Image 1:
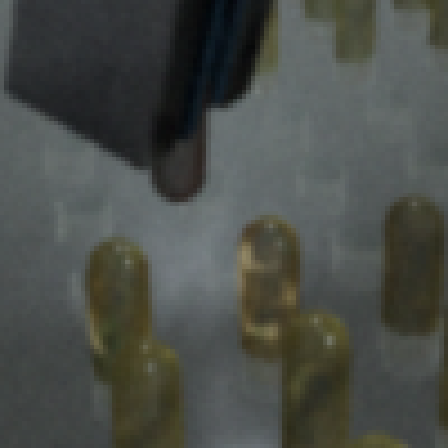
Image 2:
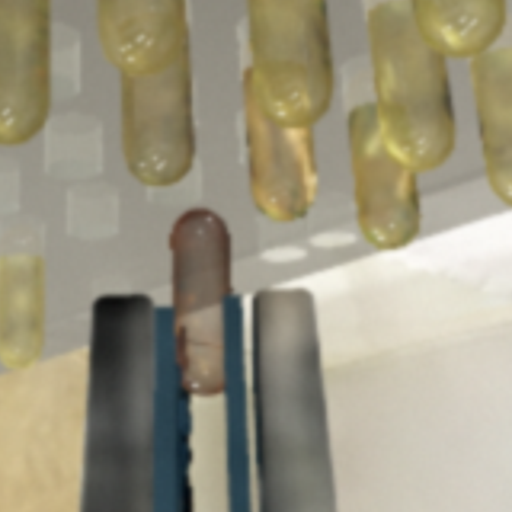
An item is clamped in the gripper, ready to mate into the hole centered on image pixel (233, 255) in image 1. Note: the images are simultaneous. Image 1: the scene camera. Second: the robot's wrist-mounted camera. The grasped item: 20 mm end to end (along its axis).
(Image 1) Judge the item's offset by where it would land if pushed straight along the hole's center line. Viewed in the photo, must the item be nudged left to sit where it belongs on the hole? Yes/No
No
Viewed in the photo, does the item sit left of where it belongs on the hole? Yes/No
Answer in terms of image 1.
Yes
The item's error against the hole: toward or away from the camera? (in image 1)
Away
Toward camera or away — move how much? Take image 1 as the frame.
0.6 mm toward the camera.
